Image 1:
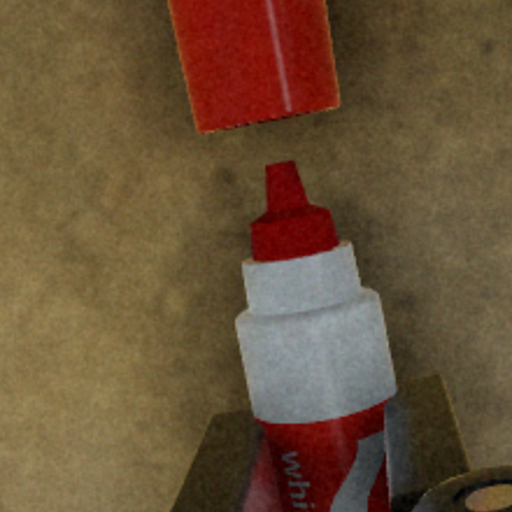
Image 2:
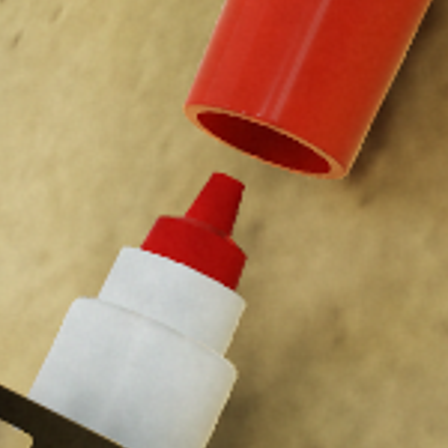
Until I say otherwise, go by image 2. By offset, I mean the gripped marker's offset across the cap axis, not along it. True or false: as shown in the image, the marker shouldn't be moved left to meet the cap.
True
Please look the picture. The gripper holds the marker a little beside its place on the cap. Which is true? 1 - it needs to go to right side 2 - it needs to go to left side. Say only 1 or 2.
1
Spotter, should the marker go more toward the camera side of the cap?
No
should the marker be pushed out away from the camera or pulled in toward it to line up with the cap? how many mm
pushed out away from the camera, 1.7 mm
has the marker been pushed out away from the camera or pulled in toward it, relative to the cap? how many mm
pulled in toward the camera, 1.7 mm
